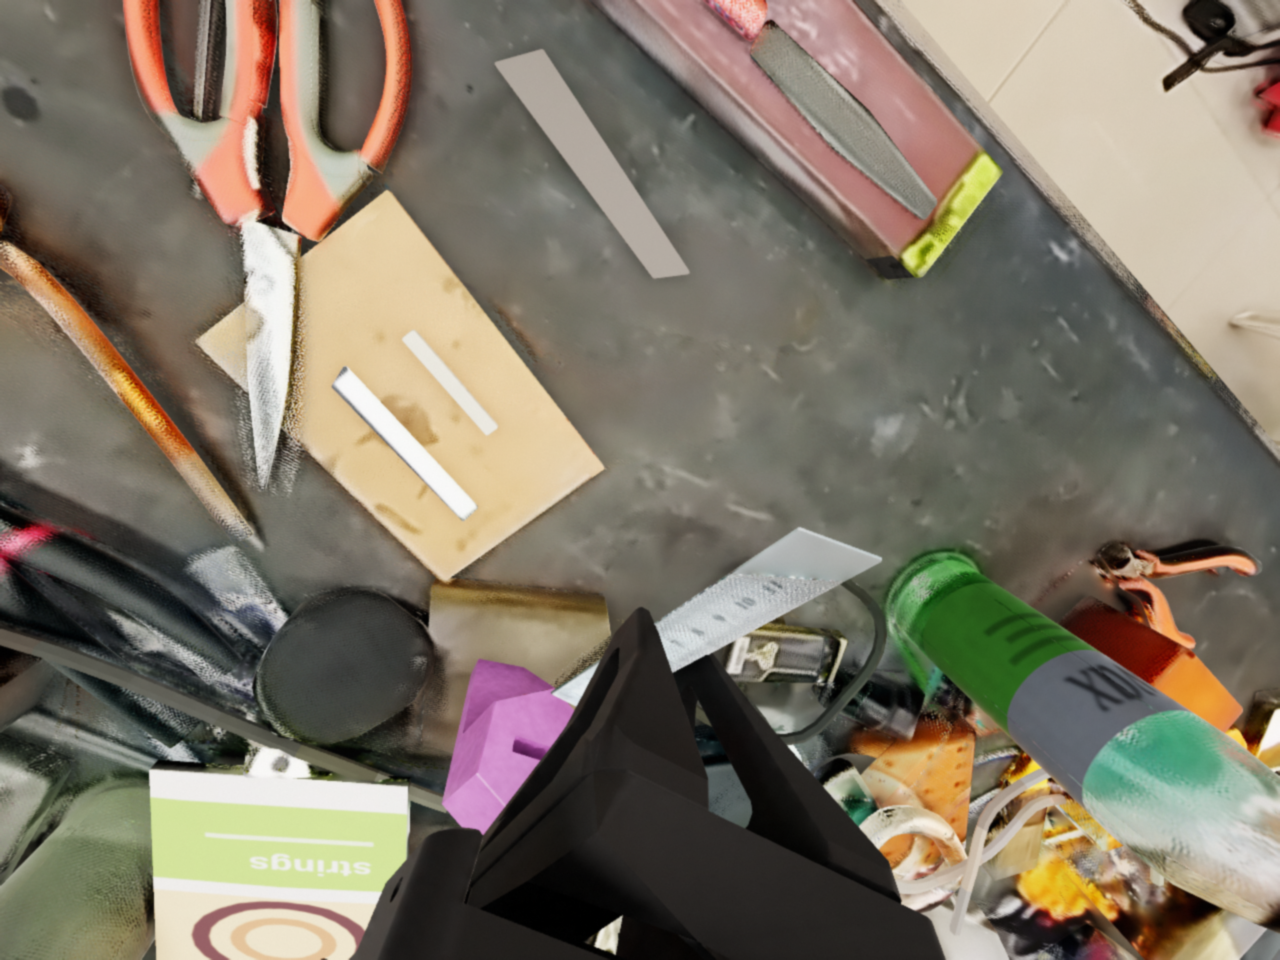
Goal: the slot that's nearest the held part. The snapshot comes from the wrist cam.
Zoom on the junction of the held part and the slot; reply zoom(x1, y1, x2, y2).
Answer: zoom(500, 660, 620, 780)
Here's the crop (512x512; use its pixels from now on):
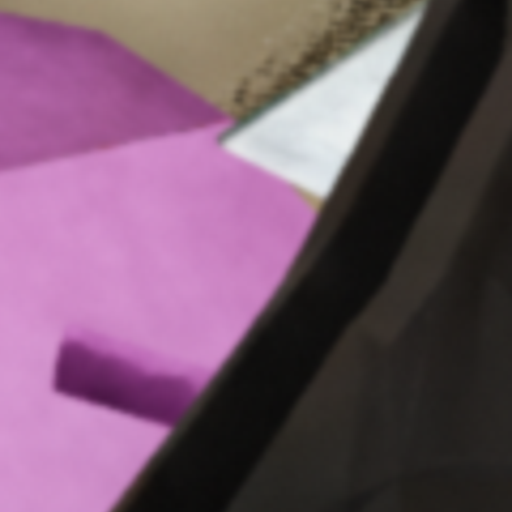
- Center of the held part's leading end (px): (308, 189)
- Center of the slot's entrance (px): (183, 395)
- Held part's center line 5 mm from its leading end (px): (332, 174)
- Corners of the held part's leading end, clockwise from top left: (216, 138), (401, 228), (398, 239), (212, 149)
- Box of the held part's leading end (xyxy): [212, 138, 401, 239]
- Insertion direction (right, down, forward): [-0.55, 0.64, 0.54]
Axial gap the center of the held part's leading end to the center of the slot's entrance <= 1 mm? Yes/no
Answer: No
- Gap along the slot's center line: 22 mm
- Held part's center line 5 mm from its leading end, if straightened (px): (335, 165)
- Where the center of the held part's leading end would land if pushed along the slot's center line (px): (194, 286)
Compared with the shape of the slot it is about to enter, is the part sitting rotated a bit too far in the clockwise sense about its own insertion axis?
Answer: Yes
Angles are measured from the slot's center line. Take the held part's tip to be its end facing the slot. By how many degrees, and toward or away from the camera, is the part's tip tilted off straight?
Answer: 8 degrees, away from the camera.
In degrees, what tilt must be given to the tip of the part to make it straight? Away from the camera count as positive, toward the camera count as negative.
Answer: -8°
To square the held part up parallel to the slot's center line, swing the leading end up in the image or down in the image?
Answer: Down
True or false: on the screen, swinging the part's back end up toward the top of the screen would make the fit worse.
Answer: False
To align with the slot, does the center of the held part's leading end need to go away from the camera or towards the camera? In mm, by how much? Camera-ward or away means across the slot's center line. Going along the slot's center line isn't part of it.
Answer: Towards, 7 mm
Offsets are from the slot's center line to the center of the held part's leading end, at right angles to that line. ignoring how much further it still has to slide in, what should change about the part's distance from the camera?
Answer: make it closer
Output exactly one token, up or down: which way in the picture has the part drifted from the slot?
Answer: up
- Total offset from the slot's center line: 10 mm
